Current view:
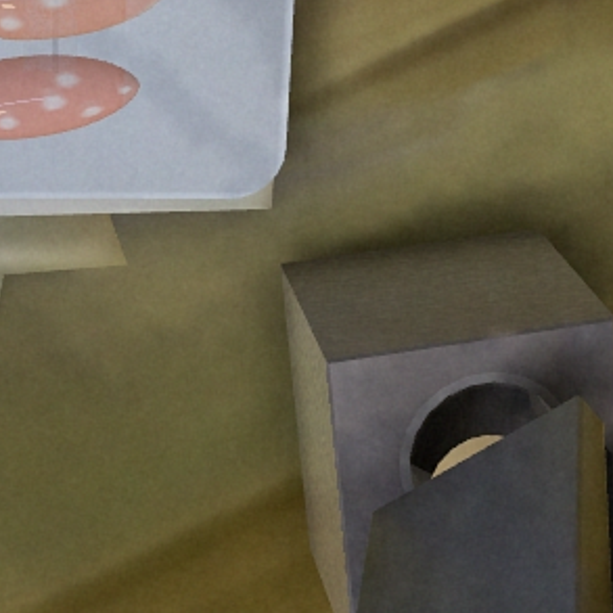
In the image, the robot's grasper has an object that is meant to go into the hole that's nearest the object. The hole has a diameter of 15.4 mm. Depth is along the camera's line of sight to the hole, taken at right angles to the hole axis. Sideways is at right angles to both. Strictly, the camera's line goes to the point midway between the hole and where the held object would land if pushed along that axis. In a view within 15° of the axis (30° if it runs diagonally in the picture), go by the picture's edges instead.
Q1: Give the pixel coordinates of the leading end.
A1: [483, 495]
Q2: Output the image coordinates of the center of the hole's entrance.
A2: [488, 456]
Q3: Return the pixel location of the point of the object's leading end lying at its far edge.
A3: [511, 543]
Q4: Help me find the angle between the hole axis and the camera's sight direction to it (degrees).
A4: 26.0
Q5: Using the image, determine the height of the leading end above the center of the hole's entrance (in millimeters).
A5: 4.7
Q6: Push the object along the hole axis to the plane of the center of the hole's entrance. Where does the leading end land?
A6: [472, 476]
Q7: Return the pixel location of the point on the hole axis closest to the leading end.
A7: [499, 474]
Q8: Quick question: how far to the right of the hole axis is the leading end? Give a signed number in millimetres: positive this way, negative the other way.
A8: -2.3
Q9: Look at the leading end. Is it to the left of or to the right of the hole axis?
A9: left
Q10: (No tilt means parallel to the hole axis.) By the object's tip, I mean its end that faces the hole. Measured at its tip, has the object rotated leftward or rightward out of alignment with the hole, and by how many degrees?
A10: Leftward, 12.2°
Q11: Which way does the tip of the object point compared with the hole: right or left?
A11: Left
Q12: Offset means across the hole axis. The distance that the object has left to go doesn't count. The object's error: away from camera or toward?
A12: Away from the camera.
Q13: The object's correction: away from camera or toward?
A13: Toward the camera.
